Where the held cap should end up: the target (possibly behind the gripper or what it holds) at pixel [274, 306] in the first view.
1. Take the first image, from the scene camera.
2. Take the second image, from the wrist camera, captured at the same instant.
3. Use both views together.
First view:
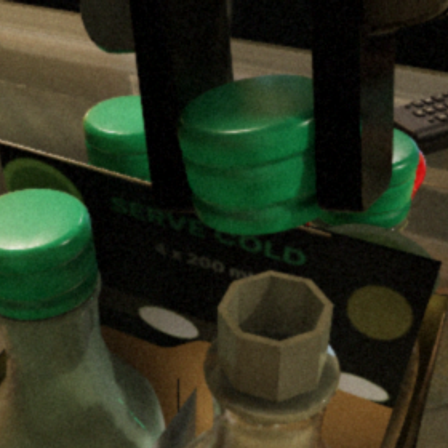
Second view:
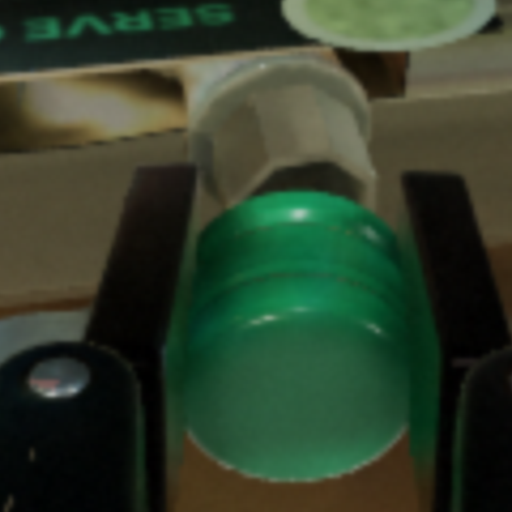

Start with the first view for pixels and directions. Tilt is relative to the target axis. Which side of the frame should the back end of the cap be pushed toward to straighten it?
Right

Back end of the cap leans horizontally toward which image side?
Left

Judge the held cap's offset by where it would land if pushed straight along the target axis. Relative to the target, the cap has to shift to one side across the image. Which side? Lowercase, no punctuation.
right

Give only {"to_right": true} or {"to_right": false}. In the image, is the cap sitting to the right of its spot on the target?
{"to_right": false}

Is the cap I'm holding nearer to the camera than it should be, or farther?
It's farther than it should be.

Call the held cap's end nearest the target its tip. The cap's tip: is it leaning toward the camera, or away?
toward
